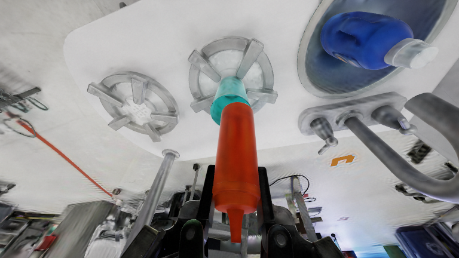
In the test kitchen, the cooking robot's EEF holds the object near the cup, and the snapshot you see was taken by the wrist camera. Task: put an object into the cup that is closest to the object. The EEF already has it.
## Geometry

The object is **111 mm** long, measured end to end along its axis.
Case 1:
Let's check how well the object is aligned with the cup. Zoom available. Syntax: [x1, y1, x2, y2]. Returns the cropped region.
[160, 28, 390, 258]
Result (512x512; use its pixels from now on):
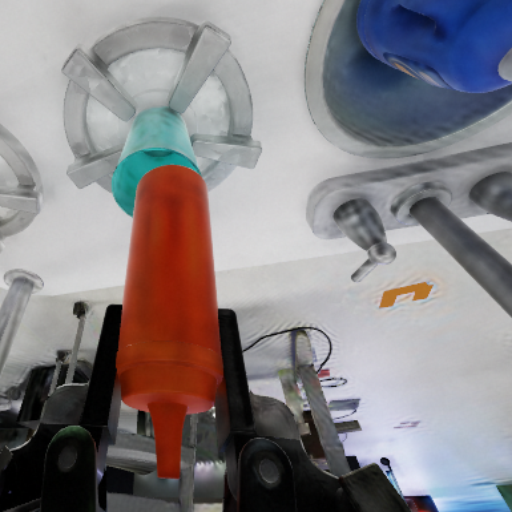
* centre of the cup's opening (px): [157, 189]
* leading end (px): [171, 193]
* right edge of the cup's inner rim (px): [201, 189]
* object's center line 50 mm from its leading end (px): [170, 275]
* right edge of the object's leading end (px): [207, 193]
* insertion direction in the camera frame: [0.03, -0.67, 0.74]
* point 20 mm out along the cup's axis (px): [156, 214]
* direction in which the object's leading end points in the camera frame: [0.05, -0.72, 0.69]
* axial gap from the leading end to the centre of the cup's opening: 6.9 mm
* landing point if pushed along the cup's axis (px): [171, 185]
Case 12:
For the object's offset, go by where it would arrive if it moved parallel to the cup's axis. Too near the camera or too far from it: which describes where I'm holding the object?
Too near the camera.
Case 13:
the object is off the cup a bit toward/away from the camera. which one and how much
toward, 3.1 mm
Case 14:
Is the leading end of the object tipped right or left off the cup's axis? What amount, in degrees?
right, 2°
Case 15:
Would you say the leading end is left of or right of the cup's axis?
right
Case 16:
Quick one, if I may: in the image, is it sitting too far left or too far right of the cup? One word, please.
right
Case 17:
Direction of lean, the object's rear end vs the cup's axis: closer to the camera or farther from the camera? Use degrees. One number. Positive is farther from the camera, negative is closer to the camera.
4
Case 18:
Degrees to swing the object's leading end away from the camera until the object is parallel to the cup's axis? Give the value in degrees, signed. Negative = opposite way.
4
